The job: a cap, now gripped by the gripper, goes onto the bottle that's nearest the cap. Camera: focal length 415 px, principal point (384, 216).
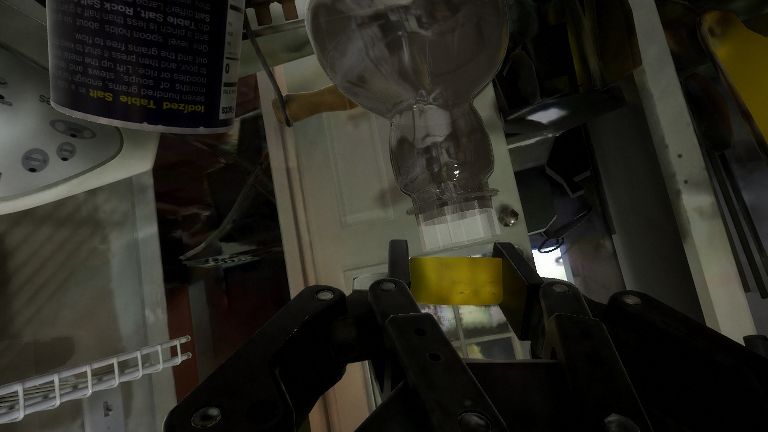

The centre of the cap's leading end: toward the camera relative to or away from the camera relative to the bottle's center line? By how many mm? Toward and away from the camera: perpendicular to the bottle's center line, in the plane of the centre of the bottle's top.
Can't tell exactly from this view: probably between 11.0 mm toward and 17.0 mm away. I'd look again from closer, or from another side.
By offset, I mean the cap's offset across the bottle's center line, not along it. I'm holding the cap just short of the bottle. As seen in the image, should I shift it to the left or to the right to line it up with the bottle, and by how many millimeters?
To the right, 3.3 mm
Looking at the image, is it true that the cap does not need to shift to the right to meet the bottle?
No
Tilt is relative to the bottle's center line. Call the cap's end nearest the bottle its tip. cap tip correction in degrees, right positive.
-11.2
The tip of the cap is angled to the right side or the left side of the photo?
It is angled to the right side.
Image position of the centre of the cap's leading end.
(454, 258)
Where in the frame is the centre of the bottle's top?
(460, 243)
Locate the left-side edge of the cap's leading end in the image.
(409, 258)
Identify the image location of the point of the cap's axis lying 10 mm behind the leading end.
(455, 285)
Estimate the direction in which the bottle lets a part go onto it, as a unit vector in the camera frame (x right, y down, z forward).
[-0.19, -0.97, 0.15]
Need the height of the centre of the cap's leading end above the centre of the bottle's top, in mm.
4.8 mm
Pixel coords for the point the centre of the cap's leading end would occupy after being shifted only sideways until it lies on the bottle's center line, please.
(463, 256)
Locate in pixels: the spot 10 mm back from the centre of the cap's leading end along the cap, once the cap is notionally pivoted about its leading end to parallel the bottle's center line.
(460, 284)
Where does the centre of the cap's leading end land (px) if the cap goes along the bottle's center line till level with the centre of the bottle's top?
(452, 246)
